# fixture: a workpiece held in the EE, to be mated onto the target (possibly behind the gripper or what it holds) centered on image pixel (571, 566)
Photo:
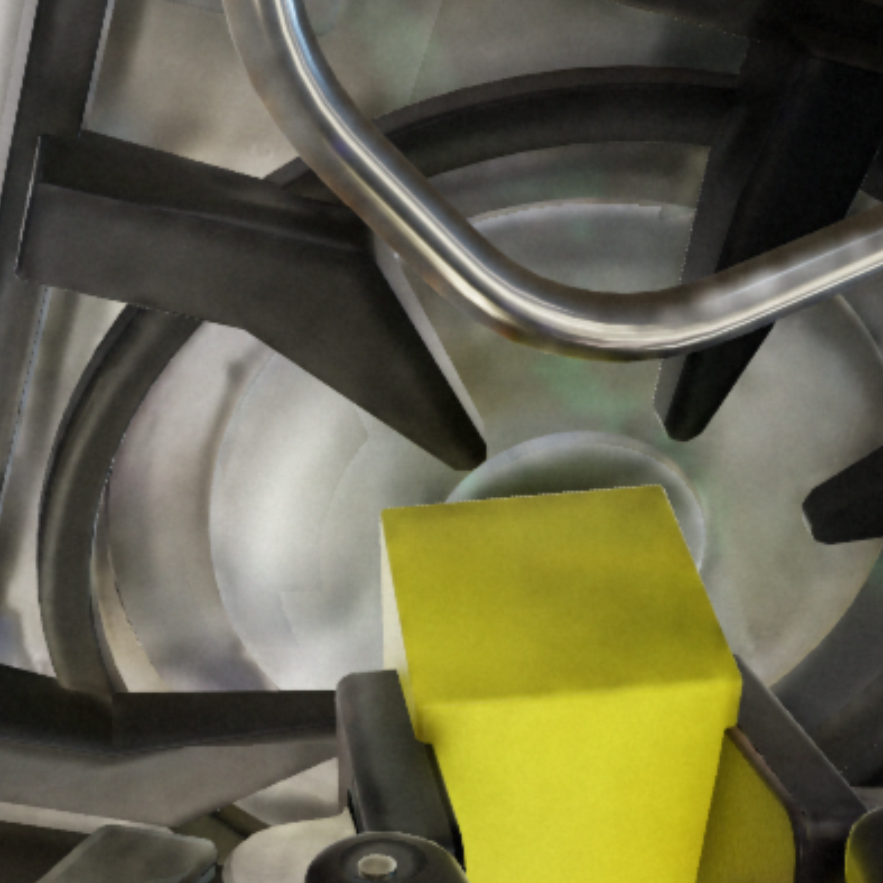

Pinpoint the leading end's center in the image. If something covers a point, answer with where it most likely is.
(517, 601)

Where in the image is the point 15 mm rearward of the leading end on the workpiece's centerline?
(544, 700)

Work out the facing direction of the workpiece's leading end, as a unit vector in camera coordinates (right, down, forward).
[-0.07, -0.59, 0.80]

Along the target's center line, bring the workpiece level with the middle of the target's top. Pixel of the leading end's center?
(508, 569)

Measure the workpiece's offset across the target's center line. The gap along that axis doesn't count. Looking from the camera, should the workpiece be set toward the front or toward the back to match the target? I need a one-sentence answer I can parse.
It should be set toward the back.

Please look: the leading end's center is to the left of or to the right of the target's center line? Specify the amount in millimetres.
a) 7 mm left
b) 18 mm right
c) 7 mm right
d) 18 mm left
a

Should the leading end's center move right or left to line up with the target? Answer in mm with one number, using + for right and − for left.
7

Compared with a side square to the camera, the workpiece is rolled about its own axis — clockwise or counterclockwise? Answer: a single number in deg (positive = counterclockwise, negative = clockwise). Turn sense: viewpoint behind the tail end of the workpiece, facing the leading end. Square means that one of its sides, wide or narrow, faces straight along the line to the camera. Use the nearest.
-13

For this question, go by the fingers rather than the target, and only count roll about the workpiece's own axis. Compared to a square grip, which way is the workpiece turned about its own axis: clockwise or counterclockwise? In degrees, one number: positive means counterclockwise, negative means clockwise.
3

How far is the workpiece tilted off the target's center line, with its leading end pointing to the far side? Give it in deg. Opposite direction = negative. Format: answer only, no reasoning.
-2

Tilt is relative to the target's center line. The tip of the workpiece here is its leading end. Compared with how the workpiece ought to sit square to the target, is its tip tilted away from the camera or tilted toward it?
Toward it
